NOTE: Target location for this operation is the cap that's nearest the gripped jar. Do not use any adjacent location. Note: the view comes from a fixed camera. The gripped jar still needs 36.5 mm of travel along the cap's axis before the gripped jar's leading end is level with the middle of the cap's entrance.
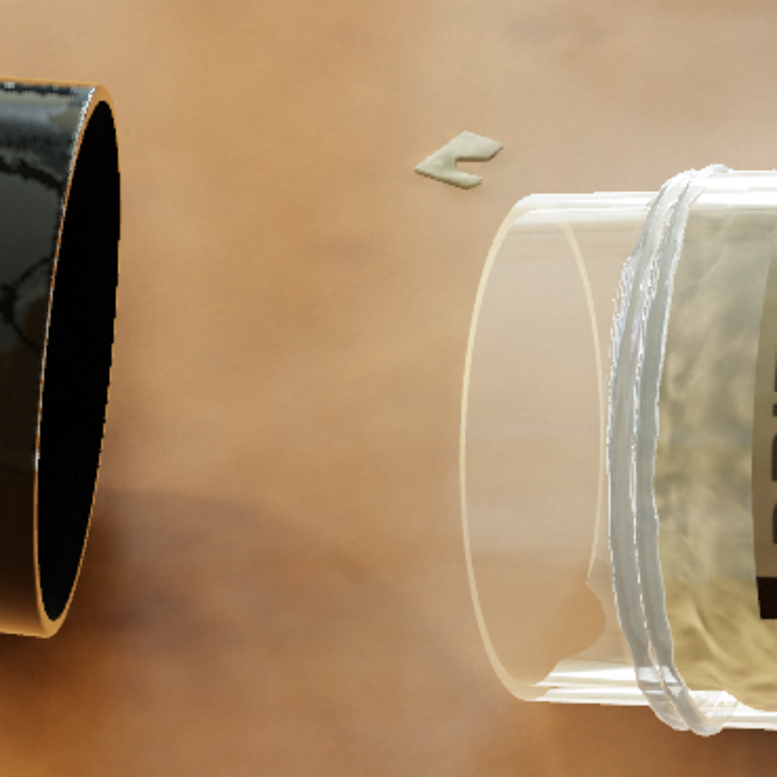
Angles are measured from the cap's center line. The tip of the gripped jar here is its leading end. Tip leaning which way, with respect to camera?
Away from the camera.

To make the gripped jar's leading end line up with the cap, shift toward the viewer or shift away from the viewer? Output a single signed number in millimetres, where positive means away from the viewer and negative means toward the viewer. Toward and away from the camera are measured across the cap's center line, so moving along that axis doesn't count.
-3

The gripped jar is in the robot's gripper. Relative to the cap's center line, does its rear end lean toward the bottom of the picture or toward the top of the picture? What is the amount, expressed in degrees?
Up, 5 deg

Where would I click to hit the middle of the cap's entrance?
[80, 362]

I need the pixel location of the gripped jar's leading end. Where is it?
[536, 448]

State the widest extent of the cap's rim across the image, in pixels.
525 px

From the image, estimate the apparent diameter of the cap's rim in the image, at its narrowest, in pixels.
66 px

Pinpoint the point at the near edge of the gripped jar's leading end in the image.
[460, 450]

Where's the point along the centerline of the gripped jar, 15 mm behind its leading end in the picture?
[726, 450]

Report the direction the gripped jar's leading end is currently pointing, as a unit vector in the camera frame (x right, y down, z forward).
[-0.90, -0.03, 0.44]

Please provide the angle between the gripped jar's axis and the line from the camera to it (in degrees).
74 deg

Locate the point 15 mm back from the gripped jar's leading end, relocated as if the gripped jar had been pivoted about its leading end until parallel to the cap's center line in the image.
[729, 467]

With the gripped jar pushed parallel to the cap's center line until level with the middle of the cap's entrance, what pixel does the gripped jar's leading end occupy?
[81, 404]
